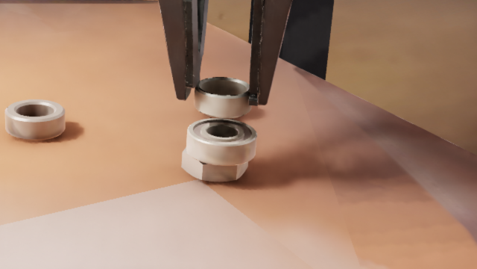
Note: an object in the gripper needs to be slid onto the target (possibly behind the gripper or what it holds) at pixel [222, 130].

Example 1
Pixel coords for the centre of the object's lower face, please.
[222, 107]
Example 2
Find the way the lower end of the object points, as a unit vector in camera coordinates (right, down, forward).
[-0.07, 0.91, 0.40]
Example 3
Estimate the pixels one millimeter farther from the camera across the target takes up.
1.2
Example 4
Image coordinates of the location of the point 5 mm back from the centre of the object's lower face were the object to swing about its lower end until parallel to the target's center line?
[223, 92]
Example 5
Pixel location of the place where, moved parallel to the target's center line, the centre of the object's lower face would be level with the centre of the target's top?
[221, 128]
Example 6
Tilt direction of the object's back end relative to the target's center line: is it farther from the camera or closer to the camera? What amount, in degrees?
1° closer
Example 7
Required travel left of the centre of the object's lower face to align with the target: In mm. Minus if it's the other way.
-0.4
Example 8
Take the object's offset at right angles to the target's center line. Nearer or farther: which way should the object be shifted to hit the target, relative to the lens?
Nearer
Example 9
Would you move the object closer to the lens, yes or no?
Yes
